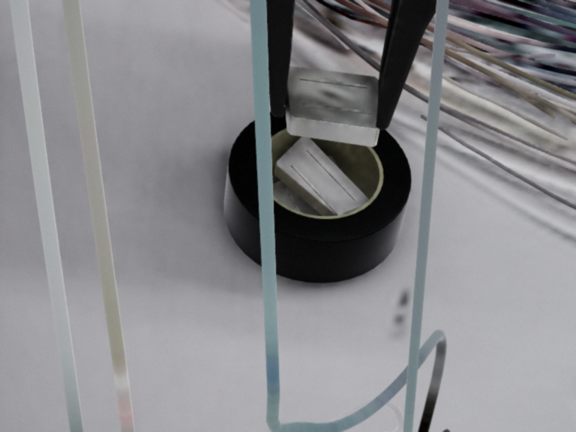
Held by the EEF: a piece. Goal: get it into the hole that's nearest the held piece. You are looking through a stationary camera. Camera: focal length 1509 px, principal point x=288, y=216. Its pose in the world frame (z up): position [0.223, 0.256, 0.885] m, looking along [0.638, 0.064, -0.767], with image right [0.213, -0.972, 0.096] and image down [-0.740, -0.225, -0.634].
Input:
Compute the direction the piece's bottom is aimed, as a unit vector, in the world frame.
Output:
[0.04, 0.00, -1.00]

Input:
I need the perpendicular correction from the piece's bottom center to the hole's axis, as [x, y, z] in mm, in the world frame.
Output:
[5.2, 0.2, 0.0]

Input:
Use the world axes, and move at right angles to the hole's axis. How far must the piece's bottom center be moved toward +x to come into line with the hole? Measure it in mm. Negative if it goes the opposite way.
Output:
5

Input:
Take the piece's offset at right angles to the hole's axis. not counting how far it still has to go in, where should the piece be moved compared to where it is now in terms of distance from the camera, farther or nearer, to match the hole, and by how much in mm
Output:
farther, 5 mm

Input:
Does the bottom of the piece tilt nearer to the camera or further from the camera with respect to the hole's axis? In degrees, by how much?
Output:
further, 2°

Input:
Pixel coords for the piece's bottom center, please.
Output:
x=328, y=115

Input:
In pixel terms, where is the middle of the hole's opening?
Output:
x=320, y=169

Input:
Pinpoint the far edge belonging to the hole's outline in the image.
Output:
x=327, y=126

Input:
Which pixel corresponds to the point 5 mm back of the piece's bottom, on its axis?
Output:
x=330, y=104

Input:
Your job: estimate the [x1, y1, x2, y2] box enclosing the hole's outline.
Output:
[261, 125, 379, 215]

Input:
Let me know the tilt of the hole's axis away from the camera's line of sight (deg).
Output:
42°

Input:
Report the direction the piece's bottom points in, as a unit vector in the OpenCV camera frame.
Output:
[-0.09, 0.61, 0.79]

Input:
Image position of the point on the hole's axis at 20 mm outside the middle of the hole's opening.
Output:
x=327, y=125

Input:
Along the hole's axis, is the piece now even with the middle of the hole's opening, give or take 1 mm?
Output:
no

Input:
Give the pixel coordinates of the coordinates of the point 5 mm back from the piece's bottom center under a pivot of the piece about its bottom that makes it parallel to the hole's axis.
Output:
x=330, y=104

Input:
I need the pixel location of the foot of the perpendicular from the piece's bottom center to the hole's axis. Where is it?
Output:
x=331, y=103

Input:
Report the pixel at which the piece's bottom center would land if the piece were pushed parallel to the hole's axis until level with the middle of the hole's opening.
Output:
x=317, y=182

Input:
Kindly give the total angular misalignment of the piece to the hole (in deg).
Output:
2°
